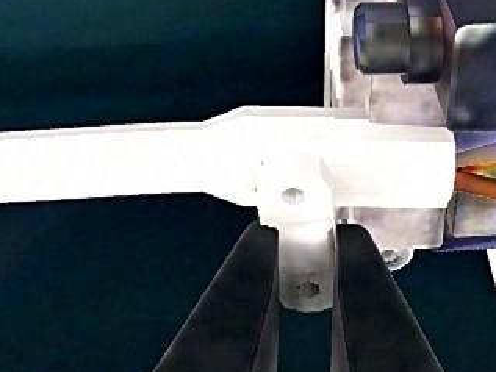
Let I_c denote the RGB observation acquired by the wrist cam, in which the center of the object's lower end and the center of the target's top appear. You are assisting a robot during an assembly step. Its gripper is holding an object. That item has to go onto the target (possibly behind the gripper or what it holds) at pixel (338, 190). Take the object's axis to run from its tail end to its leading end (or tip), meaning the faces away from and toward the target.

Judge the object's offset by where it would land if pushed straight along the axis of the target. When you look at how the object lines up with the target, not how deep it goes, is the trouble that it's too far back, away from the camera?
No
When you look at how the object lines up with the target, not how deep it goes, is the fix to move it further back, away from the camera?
Yes
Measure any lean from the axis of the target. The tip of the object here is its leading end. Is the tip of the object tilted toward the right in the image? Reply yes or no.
yes
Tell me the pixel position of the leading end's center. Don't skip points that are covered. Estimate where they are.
(302, 224)
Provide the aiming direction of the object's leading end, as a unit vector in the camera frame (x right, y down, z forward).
[0.04, -0.52, 0.85]
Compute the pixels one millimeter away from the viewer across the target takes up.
6.4
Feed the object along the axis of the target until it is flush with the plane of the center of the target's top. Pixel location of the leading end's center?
(297, 179)
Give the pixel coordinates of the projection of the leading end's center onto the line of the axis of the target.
(345, 235)
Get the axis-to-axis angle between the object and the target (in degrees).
6°
